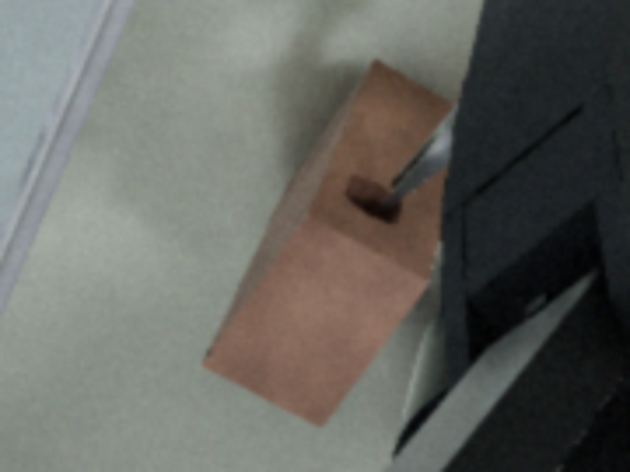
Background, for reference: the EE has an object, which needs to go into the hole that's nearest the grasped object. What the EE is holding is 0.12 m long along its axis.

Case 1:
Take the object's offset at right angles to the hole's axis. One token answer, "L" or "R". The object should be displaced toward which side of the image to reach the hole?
L
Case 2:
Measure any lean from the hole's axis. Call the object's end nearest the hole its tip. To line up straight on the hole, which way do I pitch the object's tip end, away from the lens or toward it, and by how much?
Toward the lens, 14.9°
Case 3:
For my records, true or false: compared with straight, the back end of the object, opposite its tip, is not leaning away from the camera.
True
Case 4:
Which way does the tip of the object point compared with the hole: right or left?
Left
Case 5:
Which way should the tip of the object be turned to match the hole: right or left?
Right
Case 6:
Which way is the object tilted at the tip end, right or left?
Left
